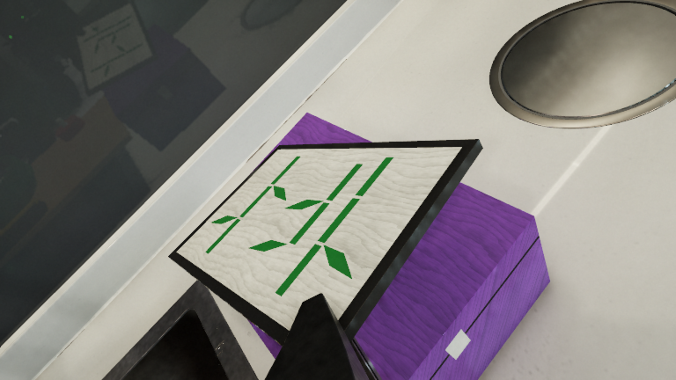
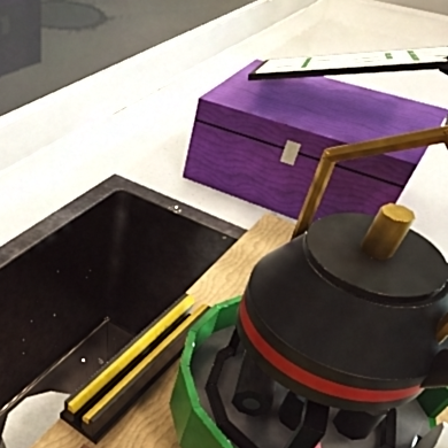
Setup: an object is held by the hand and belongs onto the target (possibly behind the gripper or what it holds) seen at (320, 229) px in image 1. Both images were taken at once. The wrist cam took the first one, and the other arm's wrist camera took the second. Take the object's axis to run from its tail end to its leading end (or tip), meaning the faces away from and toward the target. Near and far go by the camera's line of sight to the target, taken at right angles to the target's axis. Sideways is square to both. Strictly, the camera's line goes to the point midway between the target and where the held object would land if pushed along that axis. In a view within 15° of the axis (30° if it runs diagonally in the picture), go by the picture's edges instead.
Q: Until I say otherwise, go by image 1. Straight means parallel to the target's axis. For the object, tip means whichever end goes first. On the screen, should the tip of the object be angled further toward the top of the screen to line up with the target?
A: Yes

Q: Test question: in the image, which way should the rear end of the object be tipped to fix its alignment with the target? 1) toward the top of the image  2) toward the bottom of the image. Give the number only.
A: 2

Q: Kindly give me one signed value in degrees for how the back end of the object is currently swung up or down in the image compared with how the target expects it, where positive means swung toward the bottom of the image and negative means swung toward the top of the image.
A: -6.5°

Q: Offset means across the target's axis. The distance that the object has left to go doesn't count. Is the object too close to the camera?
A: Yes.

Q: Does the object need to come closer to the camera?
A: No.

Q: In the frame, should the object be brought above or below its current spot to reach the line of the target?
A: Above

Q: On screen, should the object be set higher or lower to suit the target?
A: higher

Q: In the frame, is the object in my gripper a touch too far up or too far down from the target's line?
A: down

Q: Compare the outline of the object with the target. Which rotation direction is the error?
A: Counterclockwise

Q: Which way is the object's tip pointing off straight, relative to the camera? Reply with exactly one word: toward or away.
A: toward

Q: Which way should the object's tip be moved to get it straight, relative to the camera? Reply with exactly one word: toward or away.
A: away
